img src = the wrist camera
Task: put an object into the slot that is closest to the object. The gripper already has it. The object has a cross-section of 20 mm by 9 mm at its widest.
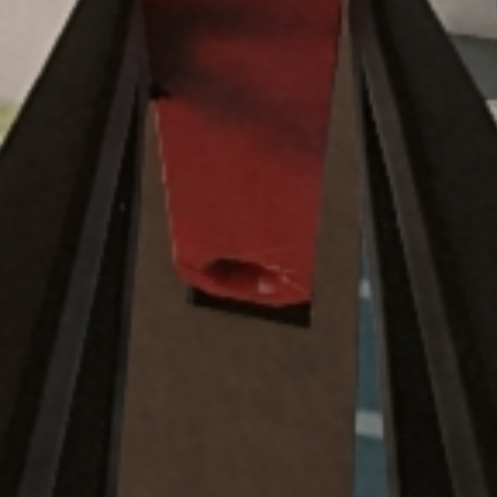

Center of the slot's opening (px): (251, 276)
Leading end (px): (247, 261)
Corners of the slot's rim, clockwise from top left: (198, 227), (315, 250), (309, 329), (185, 303)
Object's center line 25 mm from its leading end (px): (247, 195)
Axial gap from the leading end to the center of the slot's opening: 27.3 mm
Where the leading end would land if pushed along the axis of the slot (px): (248, 326)
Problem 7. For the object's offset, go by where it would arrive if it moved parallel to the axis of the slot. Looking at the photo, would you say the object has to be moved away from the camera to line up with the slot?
Yes
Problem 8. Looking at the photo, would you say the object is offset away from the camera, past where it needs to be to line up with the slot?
No
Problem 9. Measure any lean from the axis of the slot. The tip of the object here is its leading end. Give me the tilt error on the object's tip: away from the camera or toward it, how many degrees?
Away from the camera, 2°
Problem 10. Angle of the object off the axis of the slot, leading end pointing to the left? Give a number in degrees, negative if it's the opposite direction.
0
